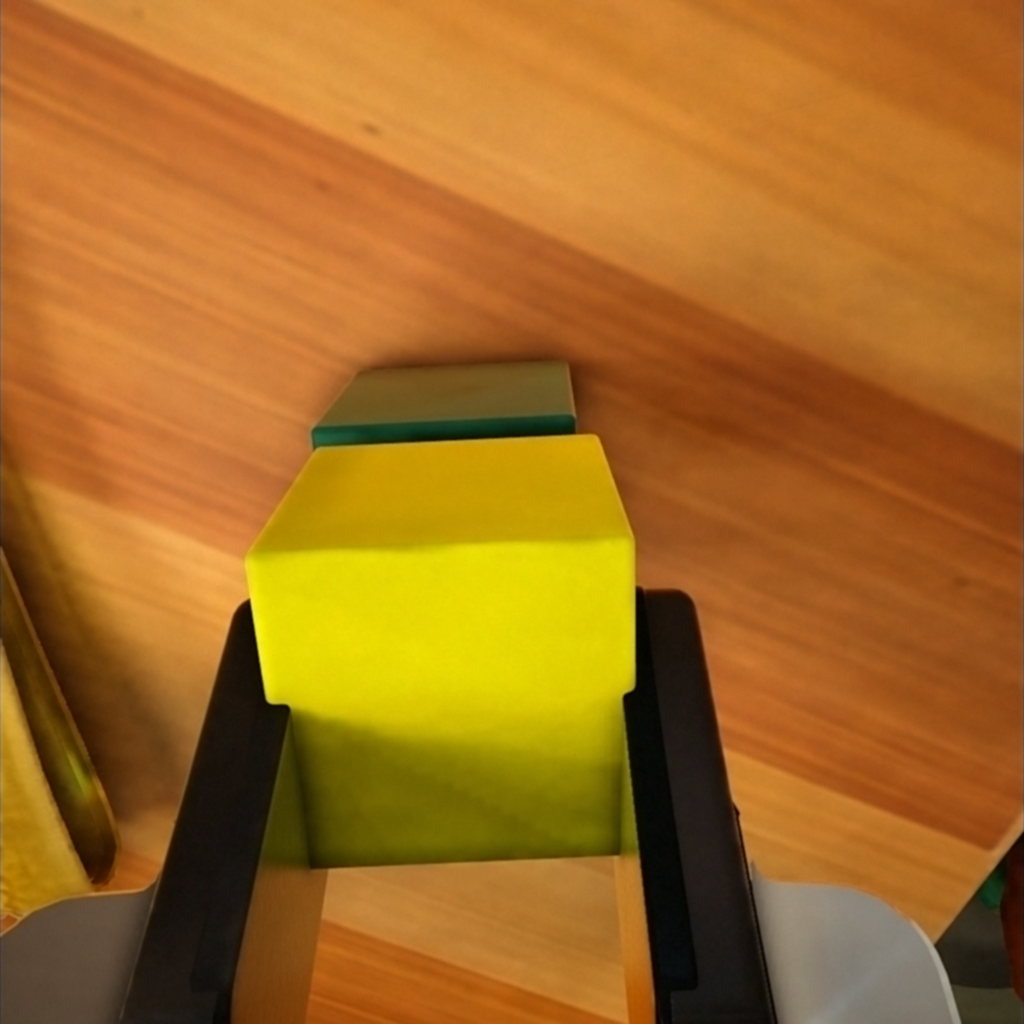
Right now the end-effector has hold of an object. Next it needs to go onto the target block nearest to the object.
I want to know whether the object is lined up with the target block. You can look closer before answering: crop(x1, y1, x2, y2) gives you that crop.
crop(170, 270, 700, 800)
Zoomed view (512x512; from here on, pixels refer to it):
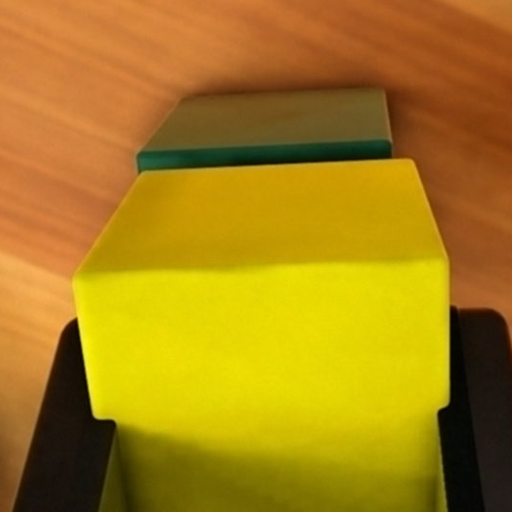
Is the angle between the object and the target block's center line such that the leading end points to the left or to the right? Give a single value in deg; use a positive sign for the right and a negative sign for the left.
-2
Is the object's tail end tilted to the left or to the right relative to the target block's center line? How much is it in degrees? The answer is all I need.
right, 2 degrees
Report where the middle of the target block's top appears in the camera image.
(272, 267)
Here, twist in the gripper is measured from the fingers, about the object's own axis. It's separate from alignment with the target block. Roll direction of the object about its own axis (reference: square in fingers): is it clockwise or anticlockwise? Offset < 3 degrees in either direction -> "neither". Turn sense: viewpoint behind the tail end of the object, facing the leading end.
neither
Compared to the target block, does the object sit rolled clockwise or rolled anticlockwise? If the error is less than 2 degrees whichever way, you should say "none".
none
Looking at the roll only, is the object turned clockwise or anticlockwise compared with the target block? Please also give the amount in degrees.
0 degrees
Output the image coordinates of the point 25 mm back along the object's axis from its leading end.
(274, 405)
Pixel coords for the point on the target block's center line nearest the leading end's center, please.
(267, 288)
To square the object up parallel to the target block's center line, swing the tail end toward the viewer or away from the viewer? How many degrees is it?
away, 1 degree
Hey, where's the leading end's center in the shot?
(285, 289)
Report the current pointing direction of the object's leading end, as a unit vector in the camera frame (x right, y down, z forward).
[-0.01, -0.34, 0.94]
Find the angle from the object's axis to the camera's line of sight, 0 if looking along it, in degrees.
24 degrees
